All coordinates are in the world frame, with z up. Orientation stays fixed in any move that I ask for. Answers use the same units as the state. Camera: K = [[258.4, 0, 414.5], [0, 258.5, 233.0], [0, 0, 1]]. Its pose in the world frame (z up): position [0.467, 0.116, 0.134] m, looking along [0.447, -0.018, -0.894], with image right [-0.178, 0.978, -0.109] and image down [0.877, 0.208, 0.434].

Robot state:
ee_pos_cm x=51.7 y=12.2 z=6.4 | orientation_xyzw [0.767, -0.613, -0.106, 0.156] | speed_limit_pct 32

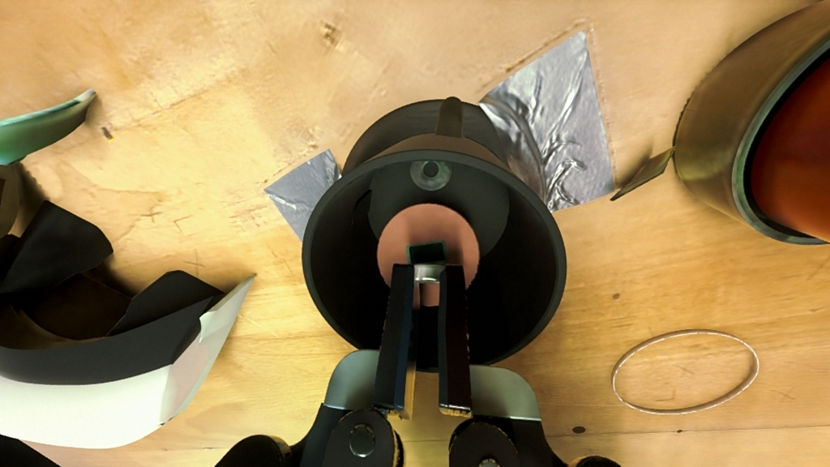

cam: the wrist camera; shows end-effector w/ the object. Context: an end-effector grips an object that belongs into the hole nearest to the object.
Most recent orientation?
[0.767, -0.613, -0.106, 0.156]
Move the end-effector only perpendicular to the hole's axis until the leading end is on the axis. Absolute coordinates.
x=51.0 y=11.8 z=6.0
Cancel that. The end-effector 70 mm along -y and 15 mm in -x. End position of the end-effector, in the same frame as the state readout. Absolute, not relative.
x=50.2 y=5.2 z=6.4
